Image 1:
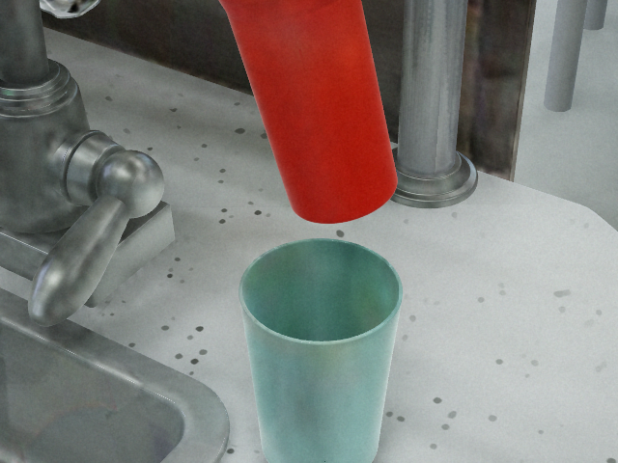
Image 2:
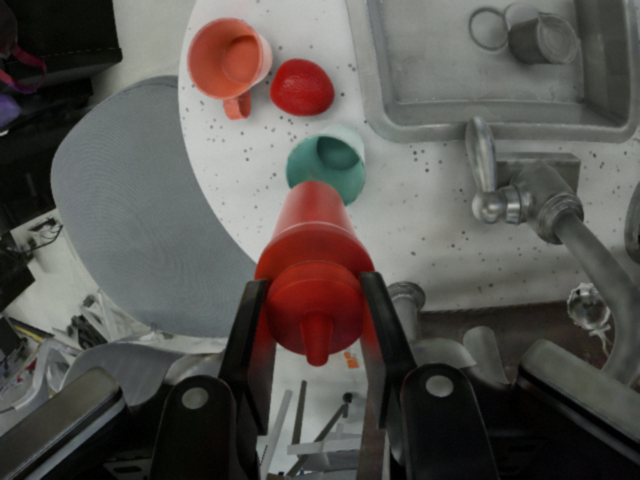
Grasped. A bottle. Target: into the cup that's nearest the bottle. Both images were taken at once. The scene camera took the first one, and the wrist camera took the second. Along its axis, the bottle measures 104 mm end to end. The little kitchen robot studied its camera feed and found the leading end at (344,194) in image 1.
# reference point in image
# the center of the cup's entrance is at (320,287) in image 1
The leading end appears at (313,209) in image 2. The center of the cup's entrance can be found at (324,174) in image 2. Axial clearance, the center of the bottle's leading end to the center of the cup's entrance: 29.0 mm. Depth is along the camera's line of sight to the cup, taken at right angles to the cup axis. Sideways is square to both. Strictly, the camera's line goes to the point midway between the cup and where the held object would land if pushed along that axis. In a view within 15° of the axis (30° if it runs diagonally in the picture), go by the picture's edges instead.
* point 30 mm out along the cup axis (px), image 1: (321,205)
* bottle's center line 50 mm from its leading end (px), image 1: (302,36)
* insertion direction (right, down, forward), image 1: [0.00, 0.80, 0.61]
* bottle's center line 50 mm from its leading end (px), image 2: (314,252)
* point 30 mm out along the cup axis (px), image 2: (313,193)
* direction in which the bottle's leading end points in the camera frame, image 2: [-0.03, -0.41, 0.91]
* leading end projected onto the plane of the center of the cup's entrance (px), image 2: (323,188)
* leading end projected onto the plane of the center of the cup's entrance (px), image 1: (343,273)
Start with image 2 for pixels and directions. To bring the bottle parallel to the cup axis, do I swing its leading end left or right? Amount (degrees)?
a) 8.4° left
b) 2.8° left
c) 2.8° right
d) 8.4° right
d
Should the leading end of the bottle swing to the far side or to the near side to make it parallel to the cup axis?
near side
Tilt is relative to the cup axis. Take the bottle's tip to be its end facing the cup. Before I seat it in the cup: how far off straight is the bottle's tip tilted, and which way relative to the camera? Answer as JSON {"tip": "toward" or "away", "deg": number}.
{"tip": "away", "deg": 11.3}
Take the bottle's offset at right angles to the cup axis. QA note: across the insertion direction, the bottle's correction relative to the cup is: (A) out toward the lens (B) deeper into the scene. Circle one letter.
A
